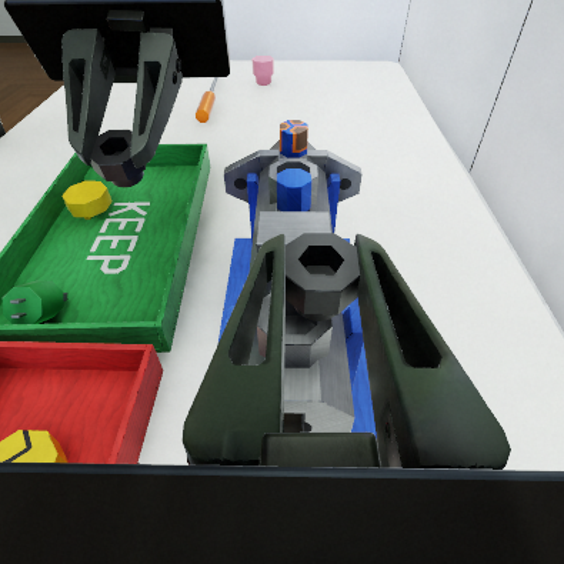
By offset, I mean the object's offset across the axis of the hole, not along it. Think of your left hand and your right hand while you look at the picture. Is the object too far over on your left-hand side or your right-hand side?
It's too far over on the right-hand side.

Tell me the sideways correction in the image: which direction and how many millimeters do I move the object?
Left, 7.8 mm

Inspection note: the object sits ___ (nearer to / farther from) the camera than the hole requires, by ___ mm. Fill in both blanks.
Farther from, 1.9 mm

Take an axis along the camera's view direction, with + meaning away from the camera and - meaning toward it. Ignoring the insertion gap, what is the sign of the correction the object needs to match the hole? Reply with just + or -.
-

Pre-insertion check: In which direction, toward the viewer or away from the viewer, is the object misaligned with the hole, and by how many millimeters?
Away from the viewer, 1.9 mm
